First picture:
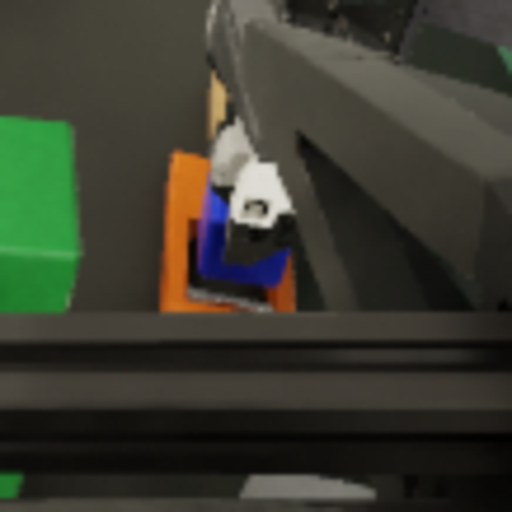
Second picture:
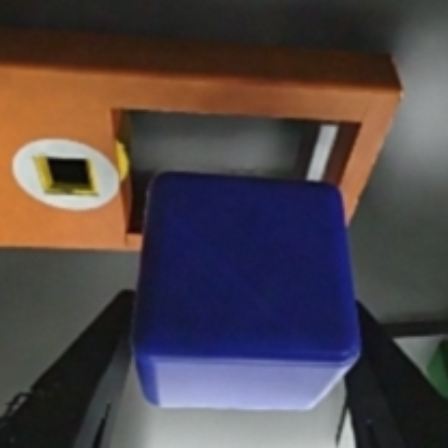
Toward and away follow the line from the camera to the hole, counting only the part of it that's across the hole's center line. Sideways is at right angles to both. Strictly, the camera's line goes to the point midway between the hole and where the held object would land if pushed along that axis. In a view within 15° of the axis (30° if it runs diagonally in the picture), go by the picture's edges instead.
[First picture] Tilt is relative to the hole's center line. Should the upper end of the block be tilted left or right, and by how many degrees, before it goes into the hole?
Right, 5.5 degrees
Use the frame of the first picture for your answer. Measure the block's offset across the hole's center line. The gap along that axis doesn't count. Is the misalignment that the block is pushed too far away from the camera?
No
